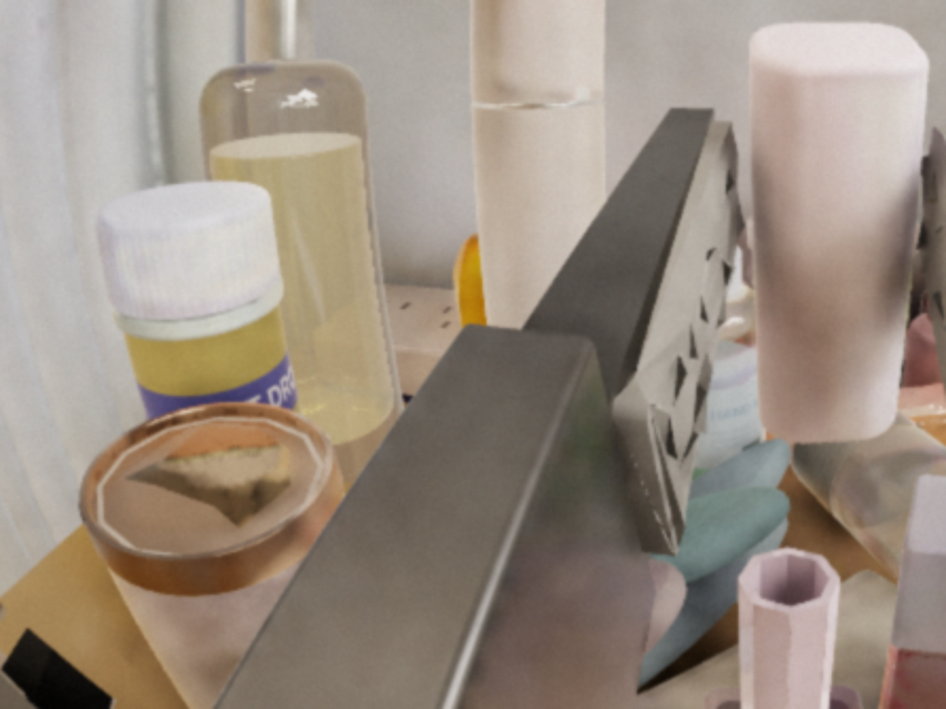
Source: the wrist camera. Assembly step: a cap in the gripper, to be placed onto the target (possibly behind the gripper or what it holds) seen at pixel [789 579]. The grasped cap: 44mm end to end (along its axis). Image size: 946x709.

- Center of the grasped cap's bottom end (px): [825, 396]
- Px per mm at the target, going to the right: 7.2
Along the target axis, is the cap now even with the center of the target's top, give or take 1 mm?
No
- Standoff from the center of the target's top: 31 mm
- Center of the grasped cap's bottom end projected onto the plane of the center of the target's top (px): [815, 581]
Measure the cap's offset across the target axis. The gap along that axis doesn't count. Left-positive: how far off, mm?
-4 mm
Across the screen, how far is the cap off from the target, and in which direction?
4 mm to the right
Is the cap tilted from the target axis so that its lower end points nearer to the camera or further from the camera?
Further
